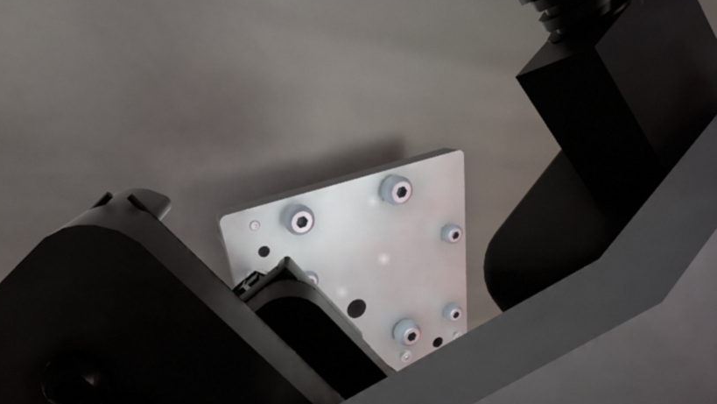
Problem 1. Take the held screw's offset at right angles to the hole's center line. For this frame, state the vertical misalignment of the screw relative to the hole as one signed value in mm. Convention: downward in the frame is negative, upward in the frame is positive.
-8.6 mm

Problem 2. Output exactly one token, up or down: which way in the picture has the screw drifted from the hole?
down

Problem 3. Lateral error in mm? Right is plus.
-5.8 mm
